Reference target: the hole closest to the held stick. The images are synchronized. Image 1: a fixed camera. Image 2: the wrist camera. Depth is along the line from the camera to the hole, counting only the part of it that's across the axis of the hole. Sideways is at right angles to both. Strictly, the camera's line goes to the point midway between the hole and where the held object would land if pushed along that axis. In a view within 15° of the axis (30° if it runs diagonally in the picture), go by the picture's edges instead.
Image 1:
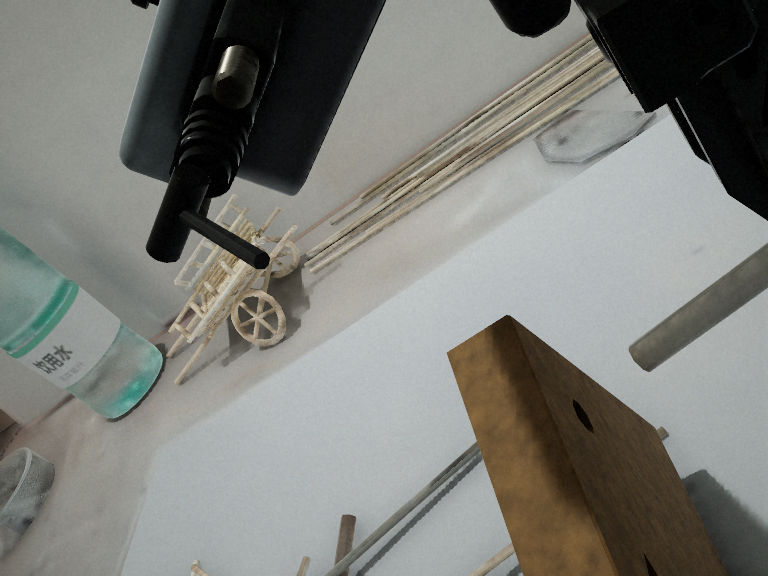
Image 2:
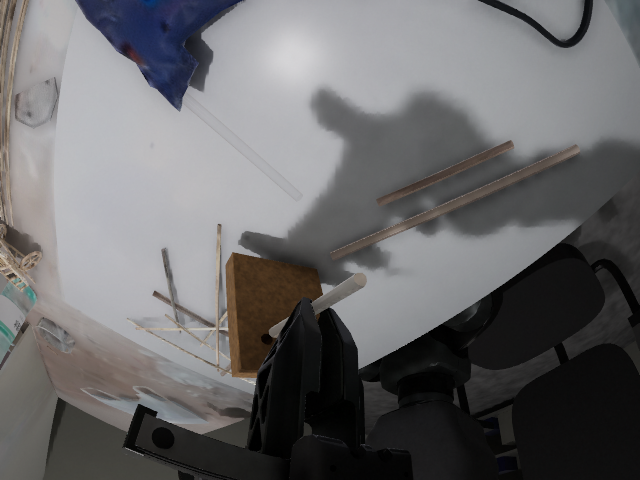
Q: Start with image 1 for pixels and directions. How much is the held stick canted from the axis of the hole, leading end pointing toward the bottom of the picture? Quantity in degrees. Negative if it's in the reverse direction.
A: +6
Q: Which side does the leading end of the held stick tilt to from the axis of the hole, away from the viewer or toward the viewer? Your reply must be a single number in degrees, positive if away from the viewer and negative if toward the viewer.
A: +9
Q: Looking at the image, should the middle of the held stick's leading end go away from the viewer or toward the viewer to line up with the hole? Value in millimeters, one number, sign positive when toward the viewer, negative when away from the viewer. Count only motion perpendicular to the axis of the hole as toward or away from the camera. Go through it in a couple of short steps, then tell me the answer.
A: Image 1: leading end at (638, 358), hole at (582, 416)
Image 2: leading end at (274, 332), hole at (267, 339)
Let g be the gap along the axis, d the offset away from image 1's camera, and s the offset downward in image 1
s ≈ -4.8 mm
In image 1 it looks 16.6 mm out along the axis: 0.97 g + 0.24 d = 16.6
In image 2 it looks 0.1 mm across the axis (right is positive): -0.96 d + 0.26 s = 0.1
Solving: g = 17.5 mm, d = -1.4 mm
Answer: -1.4
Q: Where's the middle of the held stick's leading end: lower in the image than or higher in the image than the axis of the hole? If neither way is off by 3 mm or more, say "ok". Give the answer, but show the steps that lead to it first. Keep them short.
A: Leading end at (638, 358), hole at (582, 416)
Gap along the axis ≈ 17.5 mm
Pushed straight in, it lands at (570, 398)
Its miss has a component of 22.1 px toward the top of the picture
Scale that way ≈ 4.6 px/mm
Offset = 22.1 / 4.6 = 4.8 mm
Answer: Higher
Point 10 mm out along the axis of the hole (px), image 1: (621, 394)
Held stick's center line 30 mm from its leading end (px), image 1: (756, 272)
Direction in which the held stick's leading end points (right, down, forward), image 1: [-0.64, 0.61, 0.46]
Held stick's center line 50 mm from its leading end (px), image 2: (318, 306)
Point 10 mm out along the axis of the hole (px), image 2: (273, 332)
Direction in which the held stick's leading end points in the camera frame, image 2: [-0.53, 0.47, 0.71]
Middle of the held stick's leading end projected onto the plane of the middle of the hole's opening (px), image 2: (262, 343)
